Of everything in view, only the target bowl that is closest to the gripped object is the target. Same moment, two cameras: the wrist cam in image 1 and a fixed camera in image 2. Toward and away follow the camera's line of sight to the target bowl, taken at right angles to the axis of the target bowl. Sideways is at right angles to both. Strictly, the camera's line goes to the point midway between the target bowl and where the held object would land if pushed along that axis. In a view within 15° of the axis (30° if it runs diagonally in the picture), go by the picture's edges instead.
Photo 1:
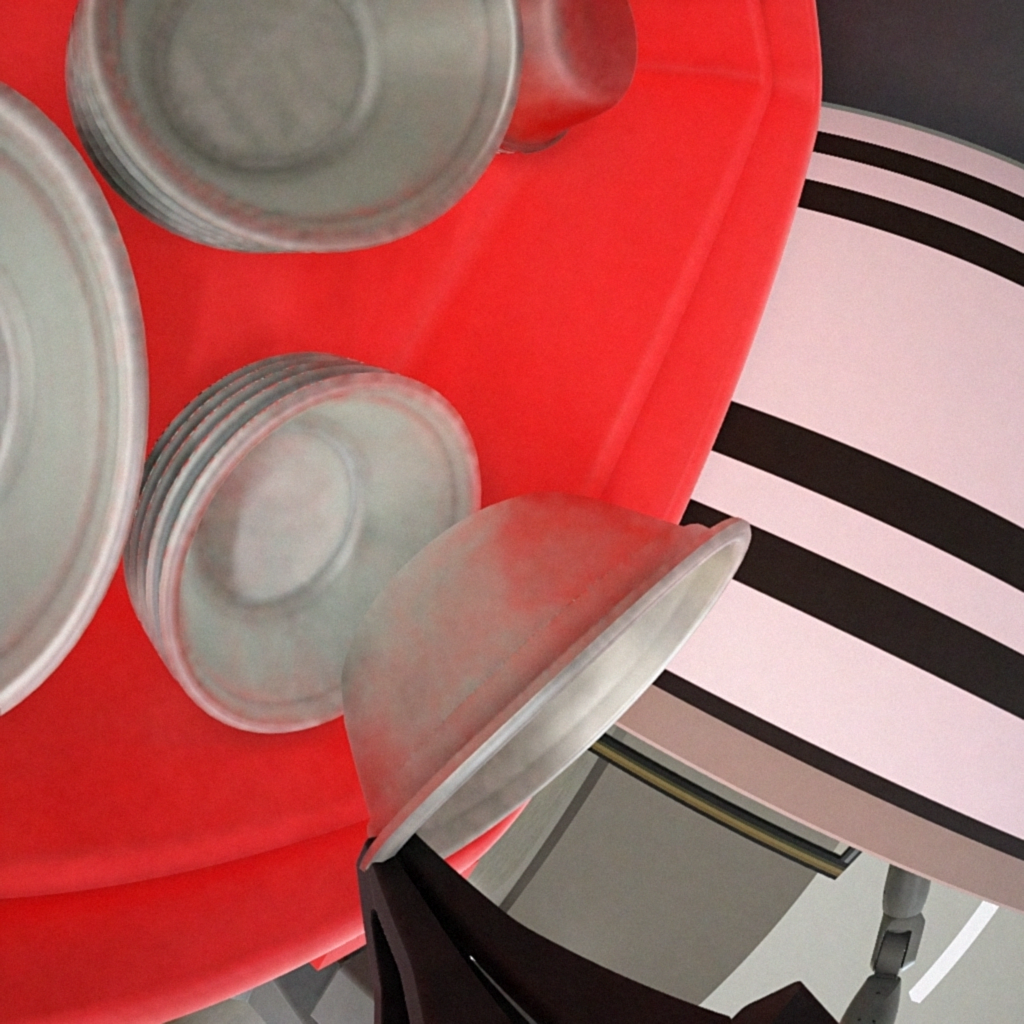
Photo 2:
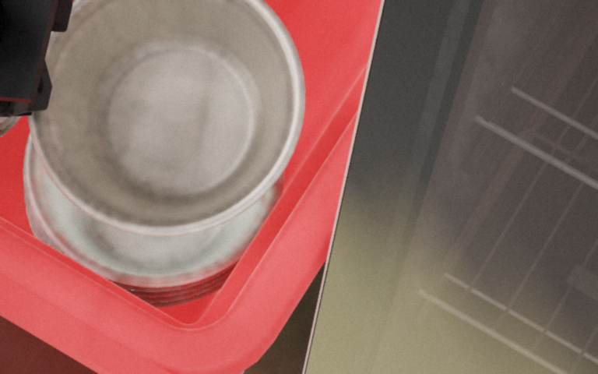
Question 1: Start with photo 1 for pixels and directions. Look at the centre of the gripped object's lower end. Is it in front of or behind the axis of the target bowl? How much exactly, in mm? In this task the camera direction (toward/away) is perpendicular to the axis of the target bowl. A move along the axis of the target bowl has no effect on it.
3 mm behind
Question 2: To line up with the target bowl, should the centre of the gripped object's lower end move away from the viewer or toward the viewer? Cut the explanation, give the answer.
Toward
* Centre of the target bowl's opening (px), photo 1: x=353, y=575
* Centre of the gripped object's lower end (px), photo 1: x=463, y=605
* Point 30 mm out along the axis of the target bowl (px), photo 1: x=407, y=615
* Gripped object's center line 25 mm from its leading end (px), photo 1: x=514, y=658
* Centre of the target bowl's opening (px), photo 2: x=156, y=164
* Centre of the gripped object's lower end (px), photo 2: x=177, y=120
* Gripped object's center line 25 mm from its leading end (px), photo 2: x=172, y=110
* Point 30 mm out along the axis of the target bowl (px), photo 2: x=156, y=142
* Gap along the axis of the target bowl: 44 mm
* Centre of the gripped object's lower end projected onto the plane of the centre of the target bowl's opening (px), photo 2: x=176, y=152
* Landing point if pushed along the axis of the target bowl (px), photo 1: x=377, y=548
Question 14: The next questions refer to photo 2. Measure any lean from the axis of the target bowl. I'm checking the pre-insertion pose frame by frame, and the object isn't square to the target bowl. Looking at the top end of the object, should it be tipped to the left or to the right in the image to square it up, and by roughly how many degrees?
To the right, about 7°
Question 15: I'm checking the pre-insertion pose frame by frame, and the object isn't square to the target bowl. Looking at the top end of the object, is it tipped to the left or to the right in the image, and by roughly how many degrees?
To the left, about 7°
